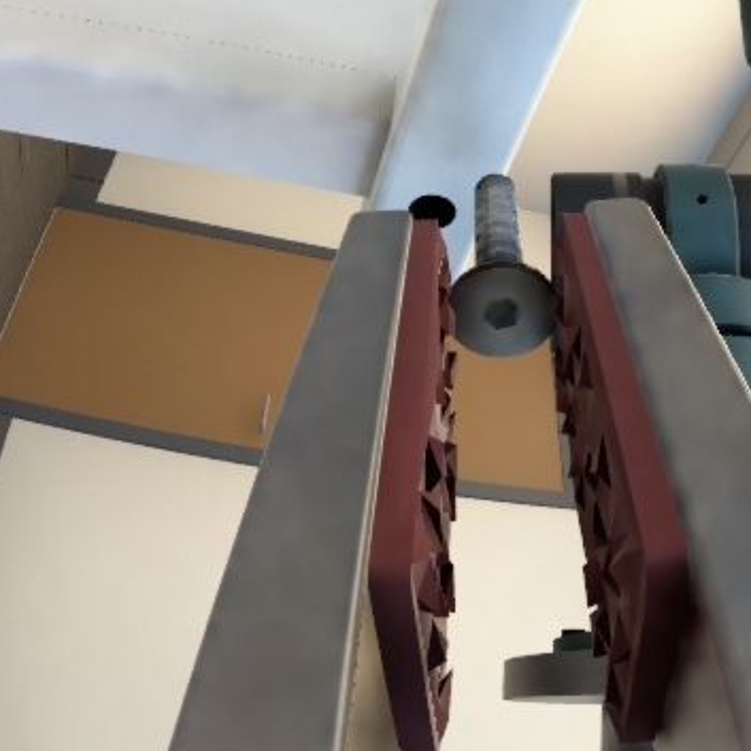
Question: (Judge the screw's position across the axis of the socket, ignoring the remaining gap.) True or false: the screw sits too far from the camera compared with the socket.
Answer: False
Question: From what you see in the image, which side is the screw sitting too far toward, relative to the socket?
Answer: The right
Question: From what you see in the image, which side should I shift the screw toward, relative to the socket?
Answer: The left
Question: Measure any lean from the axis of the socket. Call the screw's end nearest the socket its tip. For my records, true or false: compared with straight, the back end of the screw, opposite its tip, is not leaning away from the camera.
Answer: True
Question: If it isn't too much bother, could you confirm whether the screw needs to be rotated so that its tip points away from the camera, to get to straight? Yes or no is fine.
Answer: No
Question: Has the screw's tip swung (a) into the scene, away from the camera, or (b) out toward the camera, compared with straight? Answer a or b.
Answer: a
